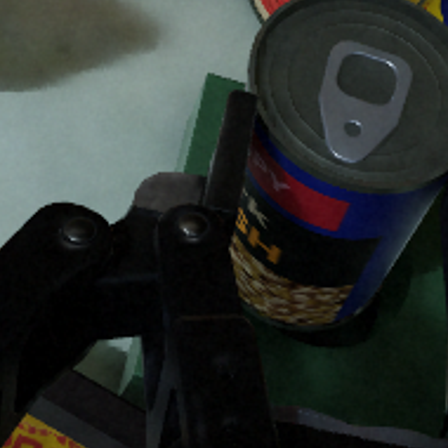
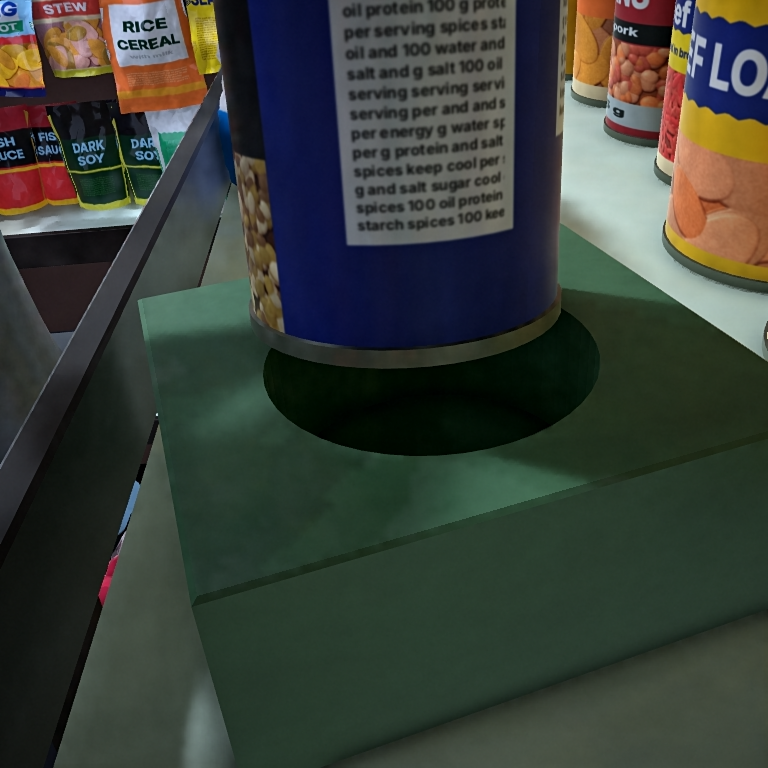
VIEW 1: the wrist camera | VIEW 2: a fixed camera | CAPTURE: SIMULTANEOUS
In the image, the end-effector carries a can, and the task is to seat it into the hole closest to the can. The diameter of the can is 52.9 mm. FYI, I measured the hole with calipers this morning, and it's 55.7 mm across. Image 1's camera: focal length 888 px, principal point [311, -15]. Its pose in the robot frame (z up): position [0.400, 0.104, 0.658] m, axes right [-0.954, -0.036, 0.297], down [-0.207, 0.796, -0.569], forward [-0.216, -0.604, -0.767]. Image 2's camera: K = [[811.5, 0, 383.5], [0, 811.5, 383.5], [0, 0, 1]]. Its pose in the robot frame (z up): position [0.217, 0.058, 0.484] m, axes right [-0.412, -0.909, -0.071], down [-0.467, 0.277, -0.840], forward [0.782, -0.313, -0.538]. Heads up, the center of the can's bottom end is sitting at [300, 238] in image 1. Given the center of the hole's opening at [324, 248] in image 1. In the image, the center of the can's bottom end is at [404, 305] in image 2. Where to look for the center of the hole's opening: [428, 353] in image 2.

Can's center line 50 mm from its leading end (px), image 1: [337, 151]
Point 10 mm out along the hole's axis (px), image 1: [334, 236]
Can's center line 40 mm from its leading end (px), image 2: [392, 57]
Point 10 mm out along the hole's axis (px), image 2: [426, 300]
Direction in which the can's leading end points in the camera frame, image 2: [0.06, 0.90, 0.42]
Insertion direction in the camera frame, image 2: [0.07, 0.84, 0.54]
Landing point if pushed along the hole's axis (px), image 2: [406, 332]
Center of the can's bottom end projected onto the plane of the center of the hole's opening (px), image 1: [295, 244]
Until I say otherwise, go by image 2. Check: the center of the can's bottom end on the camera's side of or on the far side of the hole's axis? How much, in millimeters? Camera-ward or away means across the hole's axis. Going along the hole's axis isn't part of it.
Far side, 8 mm
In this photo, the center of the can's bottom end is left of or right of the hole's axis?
Left
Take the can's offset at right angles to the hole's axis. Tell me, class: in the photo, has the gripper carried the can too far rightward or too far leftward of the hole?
It has carried it too far leftward.
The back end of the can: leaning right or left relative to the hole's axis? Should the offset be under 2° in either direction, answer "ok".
ok
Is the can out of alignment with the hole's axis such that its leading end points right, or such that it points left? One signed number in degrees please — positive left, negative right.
1
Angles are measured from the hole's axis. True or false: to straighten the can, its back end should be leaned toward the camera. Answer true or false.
true
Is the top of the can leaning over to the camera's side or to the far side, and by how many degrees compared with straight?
To the far side, 8 degrees.
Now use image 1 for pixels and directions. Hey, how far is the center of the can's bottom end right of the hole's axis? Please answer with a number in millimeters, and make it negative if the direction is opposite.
-9
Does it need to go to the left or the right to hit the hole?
right
